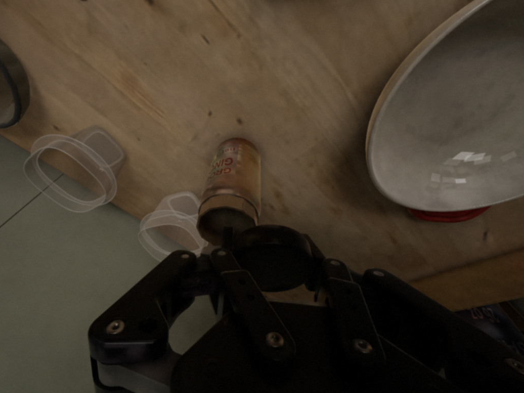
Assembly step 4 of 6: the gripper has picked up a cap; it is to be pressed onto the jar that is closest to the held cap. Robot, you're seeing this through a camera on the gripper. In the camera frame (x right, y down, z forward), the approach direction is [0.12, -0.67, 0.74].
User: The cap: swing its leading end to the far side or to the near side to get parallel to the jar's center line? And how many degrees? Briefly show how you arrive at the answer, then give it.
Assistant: If it were straight, the cap would be seen about 52° from end-on
It's seen about 52° from end-on
Its tail end leans 52 - 52 = 0°
=> 0°
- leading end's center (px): (269, 251)
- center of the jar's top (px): (226, 228)
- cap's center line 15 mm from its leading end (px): (270, 271)
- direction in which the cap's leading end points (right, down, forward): [0.11, -0.66, 0.75]
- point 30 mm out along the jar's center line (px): (221, 265)
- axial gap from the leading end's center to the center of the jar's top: 15.9 mm
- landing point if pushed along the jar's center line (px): (268, 232)
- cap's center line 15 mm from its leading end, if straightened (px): (270, 271)
